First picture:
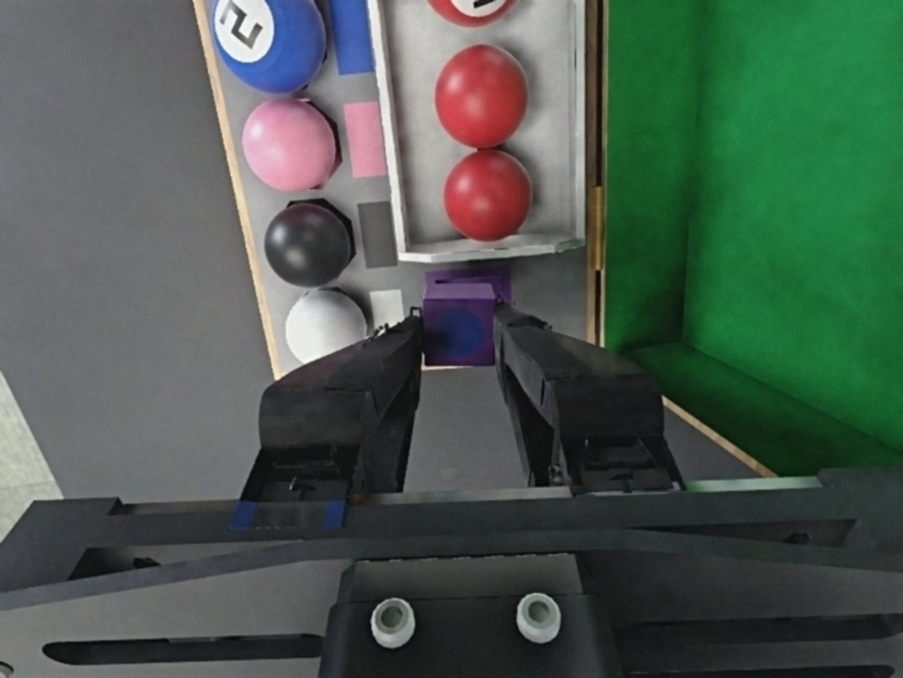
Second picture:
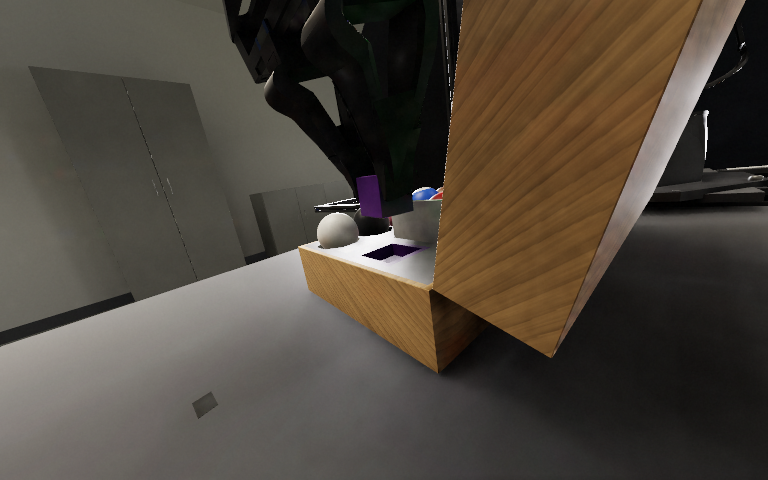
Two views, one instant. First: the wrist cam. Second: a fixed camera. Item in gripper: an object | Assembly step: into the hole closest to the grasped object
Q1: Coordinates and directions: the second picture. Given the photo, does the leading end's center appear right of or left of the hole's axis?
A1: right

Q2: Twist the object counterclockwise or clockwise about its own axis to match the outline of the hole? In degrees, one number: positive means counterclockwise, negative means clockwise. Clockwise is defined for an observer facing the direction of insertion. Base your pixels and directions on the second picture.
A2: 3.3

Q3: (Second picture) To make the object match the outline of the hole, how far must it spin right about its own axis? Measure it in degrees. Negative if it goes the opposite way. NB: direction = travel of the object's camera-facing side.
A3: 3.3

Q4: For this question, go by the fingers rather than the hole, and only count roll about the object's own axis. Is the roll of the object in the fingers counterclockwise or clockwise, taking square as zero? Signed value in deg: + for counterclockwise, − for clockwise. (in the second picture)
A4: -2.3

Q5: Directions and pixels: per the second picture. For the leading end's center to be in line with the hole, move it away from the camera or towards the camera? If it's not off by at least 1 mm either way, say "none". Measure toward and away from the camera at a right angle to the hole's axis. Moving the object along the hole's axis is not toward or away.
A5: towards
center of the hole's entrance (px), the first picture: (470, 309)
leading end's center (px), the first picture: (458, 314)
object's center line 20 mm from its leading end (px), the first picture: (459, 331)
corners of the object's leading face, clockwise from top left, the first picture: (426, 283), (491, 282), (490, 344), (427, 344)
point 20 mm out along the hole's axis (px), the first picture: (470, 325)
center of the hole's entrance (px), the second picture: (390, 252)
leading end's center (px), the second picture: (387, 213)
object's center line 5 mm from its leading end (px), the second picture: (386, 205)
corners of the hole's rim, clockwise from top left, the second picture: (360, 255), (392, 243), (422, 248), (388, 263)
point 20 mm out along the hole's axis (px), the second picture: (385, 217)
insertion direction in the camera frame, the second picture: [0.15, 0.96, 0.25]
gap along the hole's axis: 21.2 mm
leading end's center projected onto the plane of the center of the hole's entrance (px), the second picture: (392, 248)
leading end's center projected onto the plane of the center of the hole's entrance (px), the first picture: (459, 298)
